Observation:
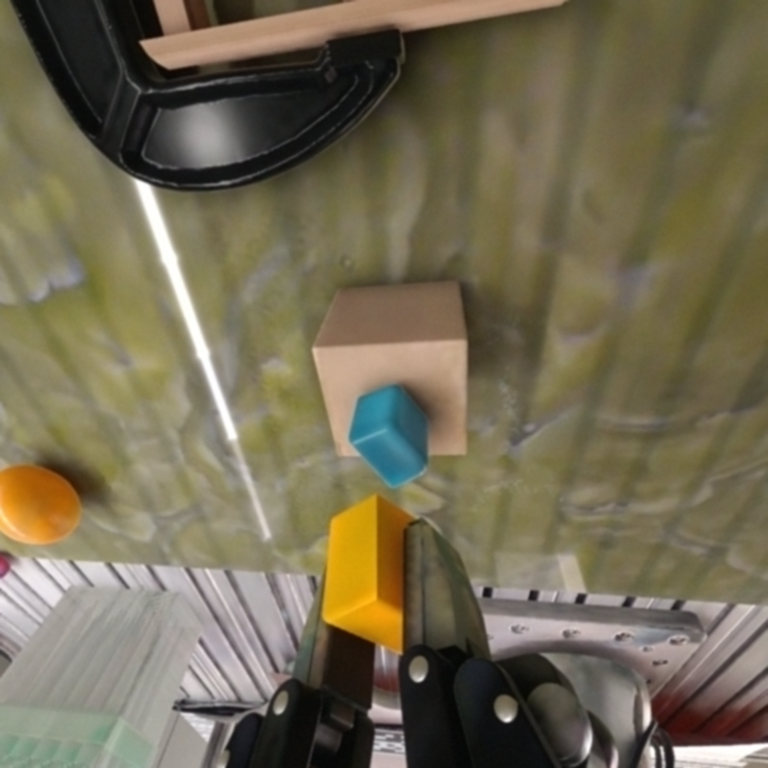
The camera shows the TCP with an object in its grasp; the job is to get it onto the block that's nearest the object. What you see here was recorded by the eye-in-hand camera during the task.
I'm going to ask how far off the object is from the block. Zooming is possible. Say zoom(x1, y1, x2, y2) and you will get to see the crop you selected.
zoom(250, 370, 540, 660)
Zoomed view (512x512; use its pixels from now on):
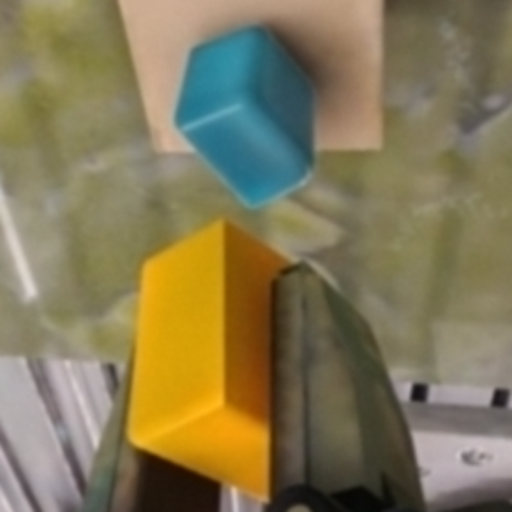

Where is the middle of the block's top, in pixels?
(249, 159)

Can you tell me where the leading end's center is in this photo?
(245, 274)

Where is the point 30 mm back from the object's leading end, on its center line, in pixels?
(250, 453)

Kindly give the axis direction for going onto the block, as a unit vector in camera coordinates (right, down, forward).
[0.09, -0.58, 0.81]

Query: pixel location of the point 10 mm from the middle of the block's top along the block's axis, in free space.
(245, 195)

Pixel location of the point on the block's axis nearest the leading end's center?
(237, 270)

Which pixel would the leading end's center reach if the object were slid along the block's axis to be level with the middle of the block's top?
(255, 162)

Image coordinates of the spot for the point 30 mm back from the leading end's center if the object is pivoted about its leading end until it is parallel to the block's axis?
(228, 448)

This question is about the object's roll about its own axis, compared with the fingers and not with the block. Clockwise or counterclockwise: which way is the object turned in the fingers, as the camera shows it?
counterclockwise

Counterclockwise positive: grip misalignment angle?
+6°

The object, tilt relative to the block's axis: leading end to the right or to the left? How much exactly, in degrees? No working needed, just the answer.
left, 6 deg

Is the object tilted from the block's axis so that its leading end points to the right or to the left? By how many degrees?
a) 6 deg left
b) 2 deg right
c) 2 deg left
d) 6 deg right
a

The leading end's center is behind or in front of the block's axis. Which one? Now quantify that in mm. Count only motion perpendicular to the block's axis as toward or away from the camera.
behind, 0.9 mm

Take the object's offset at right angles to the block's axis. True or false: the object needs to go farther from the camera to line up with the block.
False

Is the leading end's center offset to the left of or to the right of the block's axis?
right
